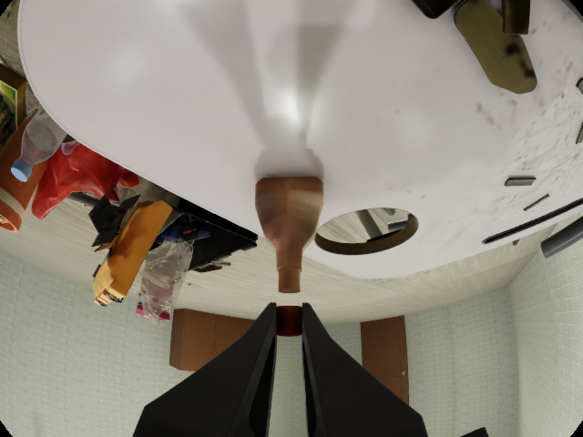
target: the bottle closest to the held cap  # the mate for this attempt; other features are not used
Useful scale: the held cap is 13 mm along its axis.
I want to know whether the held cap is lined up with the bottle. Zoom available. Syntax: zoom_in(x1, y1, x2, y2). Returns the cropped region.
zoom_in(240, 270, 340, 370)
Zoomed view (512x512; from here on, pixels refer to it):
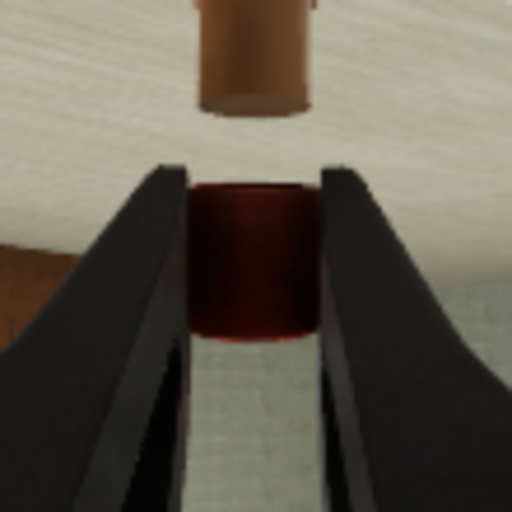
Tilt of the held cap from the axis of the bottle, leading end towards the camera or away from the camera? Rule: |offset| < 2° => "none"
towards
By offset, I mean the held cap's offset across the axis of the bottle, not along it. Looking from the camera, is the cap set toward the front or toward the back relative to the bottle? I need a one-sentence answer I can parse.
It is set toward the back.
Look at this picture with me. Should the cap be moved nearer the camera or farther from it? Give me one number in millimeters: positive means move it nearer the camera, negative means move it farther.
+9.8 mm
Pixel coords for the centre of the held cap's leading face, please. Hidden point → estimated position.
[254, 184]
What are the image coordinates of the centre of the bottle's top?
[254, 107]
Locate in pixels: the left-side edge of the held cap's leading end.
[182, 184]
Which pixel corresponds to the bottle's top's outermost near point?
[254, 94]
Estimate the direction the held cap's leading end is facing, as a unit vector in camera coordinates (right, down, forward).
[0.00, -0.95, 0.31]
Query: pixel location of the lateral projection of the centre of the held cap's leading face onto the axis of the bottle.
[254, 166]
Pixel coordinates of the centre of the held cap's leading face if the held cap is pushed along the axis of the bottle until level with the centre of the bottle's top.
[254, 131]
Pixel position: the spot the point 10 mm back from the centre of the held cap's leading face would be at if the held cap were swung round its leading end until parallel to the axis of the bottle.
[254, 297]
